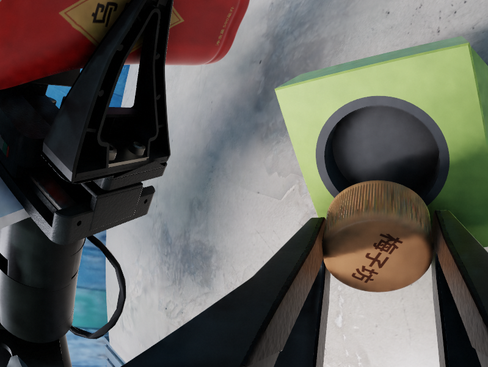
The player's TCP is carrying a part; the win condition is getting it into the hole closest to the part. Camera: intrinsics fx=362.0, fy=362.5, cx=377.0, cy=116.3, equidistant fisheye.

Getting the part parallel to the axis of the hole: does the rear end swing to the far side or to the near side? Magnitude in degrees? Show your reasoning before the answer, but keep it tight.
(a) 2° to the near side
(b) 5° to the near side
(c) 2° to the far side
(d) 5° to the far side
If it were straight, the part would be seen about 35° from end-on
It's seen about 40° from end-on
Its rear end leans 40 - 35 = 5° to the far side, so its leading end points to the near side
Answer: b
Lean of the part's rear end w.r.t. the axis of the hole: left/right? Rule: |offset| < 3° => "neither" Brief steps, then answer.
Leading end at (378, 222)
10 mm back along its center line: (377, 246)
If it were straight, that would be at (373, 243)
The difference has a component of 5.2 px right
At about 3.74 px/mm, that's 5.2 / 3.74 = 1.4 mm
Its rear end leans asin(1.4 / 10) = 8° that way, so its leading end points left
Answer: right
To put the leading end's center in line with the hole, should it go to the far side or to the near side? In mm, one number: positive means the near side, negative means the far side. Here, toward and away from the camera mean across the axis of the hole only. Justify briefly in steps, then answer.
Leading end at (378, 222), hole at (381, 162)
Gap along the axis ≈ 4.3 mm
Pushed straight in, it lands at (380, 214)
Its miss has a component of 51.1 px to the far side
Scale that way ≈ 2.99 px/mm
Offset = 51.1 / 2.99 = 17.1 mm
Answer: 17.1
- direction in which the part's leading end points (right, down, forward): [0.02, -0.39, 0.92]
